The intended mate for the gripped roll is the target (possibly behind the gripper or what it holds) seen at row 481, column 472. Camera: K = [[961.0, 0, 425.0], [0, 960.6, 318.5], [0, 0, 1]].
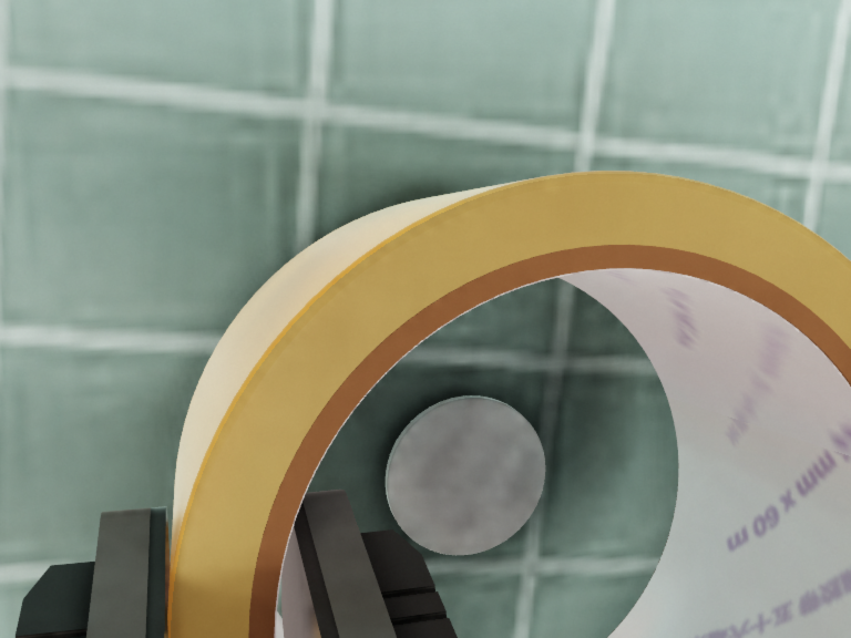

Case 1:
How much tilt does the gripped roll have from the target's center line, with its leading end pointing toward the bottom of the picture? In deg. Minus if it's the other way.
7
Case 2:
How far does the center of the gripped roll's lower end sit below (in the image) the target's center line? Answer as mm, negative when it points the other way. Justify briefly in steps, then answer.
Leading end at (473, 485), target at (472, 481)
Gap along the axis ≈ 7.1 mm
Pushed straight on, it lands at (460, 470)
Its miss has a component of 12.2 px toward the top of the picture
Scale that way ≈ 5.55 px/mm
Offset = 12.2 / 5.55 = 2.2 mm
Final answer: -2.2
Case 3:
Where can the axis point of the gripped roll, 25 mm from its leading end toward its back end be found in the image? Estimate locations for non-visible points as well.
(525, 530)
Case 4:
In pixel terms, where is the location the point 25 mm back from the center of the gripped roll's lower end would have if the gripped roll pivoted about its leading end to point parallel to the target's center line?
(527, 549)
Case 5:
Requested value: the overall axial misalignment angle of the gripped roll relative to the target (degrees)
7
